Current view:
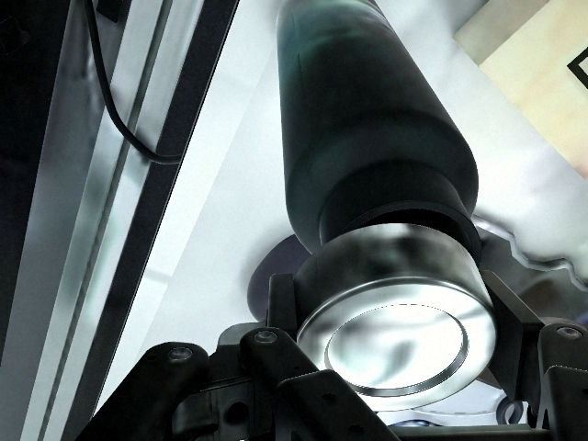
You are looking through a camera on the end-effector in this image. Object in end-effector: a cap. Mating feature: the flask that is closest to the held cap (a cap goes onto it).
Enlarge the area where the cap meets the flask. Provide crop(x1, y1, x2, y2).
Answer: crop(180, 70, 510, 400)
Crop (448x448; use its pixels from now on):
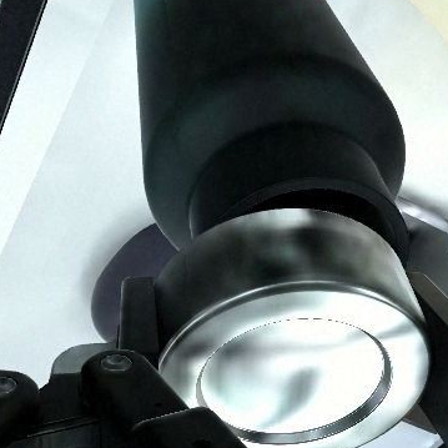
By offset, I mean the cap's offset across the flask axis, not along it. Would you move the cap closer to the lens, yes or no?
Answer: Yes
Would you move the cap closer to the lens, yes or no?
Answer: Yes
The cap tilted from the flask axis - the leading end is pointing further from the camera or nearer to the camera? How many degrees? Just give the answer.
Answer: nearer, 2°
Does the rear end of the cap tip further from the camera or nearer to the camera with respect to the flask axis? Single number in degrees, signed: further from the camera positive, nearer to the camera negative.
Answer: 2
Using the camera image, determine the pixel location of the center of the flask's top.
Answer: [303, 266]
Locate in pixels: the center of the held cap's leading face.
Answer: [275, 306]
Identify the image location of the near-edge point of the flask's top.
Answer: [281, 182]
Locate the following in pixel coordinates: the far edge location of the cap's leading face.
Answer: [299, 383]
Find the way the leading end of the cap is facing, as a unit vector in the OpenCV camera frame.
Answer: [-0.03, -0.61, 0.79]
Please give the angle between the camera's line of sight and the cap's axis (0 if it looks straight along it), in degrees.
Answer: 47°
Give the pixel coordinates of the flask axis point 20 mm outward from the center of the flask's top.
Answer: [323, 329]
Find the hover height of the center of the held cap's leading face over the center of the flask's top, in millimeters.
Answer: 8.3 mm
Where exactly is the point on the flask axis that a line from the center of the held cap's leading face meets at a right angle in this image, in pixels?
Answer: [311, 291]
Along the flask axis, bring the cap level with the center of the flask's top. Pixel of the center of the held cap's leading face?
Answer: [269, 281]
